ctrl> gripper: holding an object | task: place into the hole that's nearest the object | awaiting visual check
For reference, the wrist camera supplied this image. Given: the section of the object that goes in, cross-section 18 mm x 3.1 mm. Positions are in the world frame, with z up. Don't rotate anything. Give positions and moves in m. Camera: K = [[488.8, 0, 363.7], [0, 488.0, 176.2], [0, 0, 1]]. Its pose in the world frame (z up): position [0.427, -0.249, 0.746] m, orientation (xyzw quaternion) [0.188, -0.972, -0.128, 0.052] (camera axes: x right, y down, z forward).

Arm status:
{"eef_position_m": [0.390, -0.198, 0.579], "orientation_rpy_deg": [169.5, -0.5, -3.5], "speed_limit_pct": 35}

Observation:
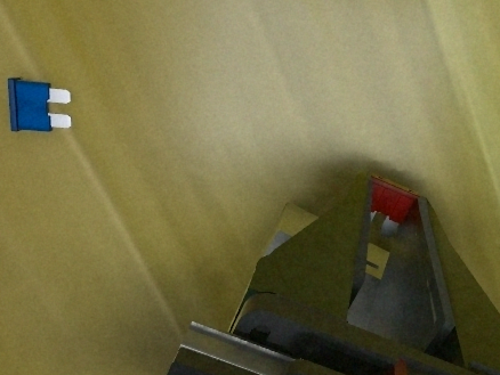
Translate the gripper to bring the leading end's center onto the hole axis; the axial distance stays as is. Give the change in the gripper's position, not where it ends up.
[-0.001, 0.000, -0.002]
